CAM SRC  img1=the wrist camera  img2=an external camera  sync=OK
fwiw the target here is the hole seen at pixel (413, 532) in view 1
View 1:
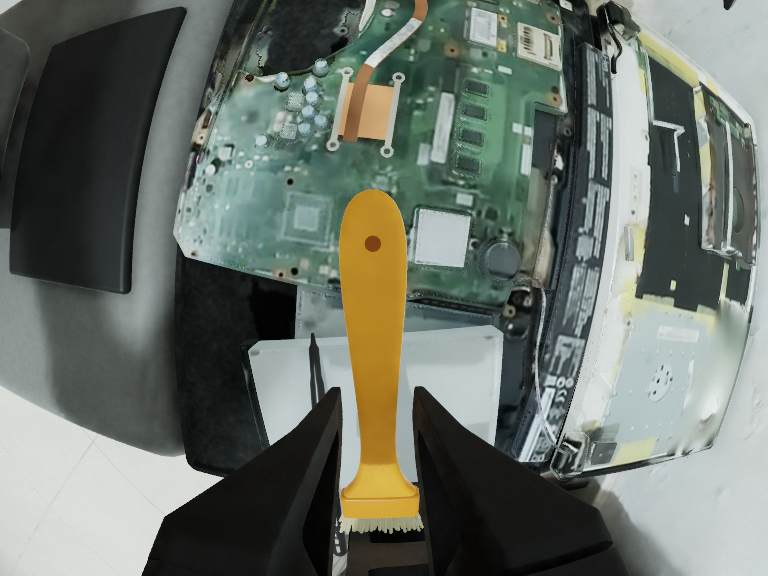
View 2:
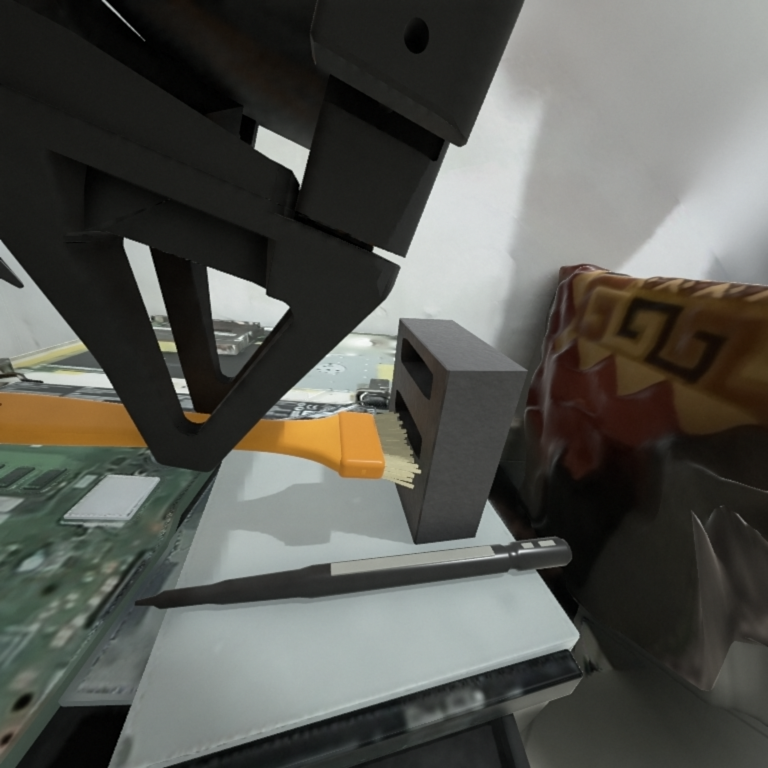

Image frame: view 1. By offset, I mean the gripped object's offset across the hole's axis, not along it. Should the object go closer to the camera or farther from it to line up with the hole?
Closer
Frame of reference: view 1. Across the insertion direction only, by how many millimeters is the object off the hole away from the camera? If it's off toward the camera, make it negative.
+1.5 mm
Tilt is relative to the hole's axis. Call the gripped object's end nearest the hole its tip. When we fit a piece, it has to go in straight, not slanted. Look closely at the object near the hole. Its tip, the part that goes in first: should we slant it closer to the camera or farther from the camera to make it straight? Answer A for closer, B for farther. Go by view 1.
A
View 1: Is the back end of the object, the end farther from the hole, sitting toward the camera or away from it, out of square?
Toward the camera
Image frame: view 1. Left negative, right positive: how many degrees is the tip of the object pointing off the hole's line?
-2°
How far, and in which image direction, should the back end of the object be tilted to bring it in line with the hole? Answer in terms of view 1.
2° to the left
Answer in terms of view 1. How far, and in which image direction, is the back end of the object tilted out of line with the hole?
2° to the right
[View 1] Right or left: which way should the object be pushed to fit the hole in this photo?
It should be pushed to the right.
